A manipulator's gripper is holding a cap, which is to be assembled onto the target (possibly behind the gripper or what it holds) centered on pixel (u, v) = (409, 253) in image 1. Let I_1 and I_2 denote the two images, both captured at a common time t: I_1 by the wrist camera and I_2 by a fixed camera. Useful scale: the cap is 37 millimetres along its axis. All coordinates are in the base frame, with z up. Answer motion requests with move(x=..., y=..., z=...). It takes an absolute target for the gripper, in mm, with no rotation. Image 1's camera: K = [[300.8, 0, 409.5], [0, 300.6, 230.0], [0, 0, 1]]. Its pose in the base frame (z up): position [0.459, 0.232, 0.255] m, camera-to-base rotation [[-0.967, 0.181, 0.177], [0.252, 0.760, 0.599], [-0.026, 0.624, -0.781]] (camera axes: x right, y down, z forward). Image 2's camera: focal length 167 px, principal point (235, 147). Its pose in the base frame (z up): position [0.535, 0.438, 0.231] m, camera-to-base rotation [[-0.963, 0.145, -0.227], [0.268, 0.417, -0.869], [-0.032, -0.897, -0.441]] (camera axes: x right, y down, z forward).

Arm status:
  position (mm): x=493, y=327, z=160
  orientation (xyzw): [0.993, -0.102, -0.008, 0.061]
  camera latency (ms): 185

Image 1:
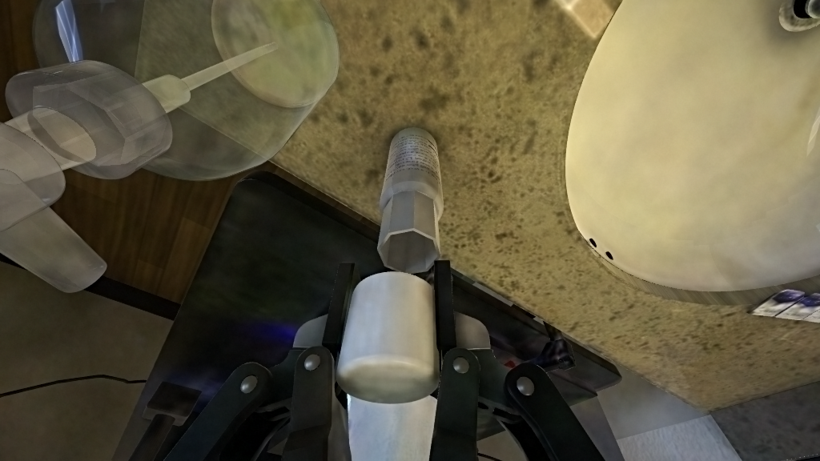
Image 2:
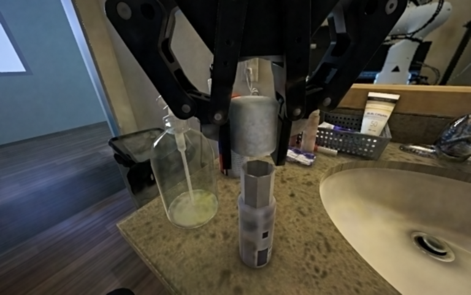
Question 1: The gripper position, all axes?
x=493, y=327, z=160
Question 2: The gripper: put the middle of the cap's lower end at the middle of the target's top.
move(x=487, y=324, z=138)
